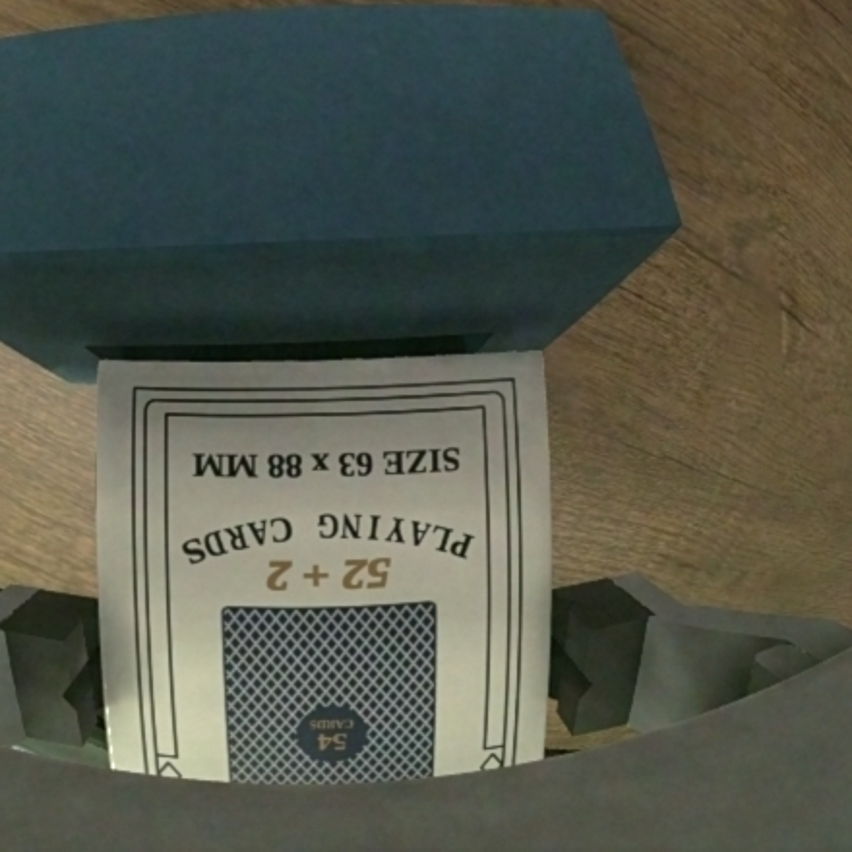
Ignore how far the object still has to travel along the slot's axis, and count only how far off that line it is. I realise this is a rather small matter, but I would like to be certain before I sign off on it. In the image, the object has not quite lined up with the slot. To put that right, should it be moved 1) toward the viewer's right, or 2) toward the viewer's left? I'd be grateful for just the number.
2
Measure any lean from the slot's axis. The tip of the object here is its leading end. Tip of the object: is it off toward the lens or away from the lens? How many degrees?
Toward the lens, 7°
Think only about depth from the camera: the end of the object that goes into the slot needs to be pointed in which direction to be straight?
Away from the camera
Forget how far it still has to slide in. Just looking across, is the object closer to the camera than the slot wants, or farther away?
closer
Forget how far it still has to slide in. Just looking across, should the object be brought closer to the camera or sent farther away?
farther away
